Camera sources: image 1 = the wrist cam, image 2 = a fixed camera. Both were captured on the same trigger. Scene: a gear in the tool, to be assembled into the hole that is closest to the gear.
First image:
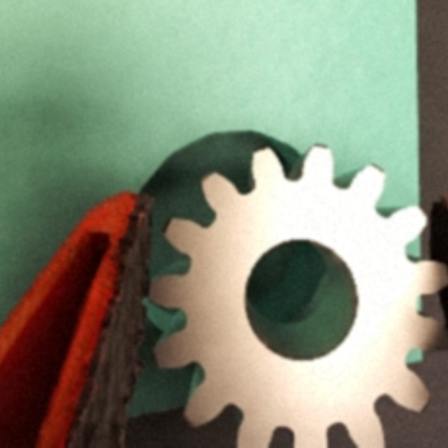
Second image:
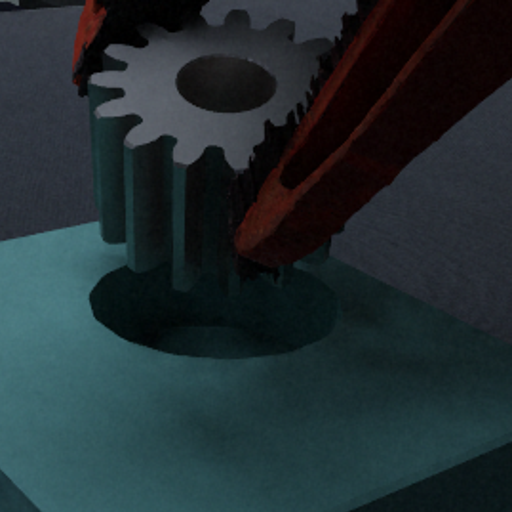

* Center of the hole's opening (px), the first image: [235, 239]
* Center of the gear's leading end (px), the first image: [285, 278]
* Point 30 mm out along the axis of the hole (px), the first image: [295, 289]
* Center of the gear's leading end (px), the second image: [219, 208]
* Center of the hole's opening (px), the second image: [215, 300]
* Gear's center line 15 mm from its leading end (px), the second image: [223, 137]
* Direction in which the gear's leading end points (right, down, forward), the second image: [-0.01, 0.69, 0.72]
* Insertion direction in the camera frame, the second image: [-0.03, 0.91, 0.42]
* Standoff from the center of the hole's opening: 14.2 mm
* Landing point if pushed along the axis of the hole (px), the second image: [216, 285]
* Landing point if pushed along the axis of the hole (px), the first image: [258, 255]
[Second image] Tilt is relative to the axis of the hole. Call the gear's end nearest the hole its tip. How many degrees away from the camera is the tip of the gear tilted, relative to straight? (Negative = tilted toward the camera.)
21°
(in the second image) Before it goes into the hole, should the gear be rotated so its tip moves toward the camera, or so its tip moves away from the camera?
It should be rotated so its tip moves toward the camera.
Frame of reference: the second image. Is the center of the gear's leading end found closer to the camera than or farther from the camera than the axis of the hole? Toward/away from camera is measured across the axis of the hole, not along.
Farther
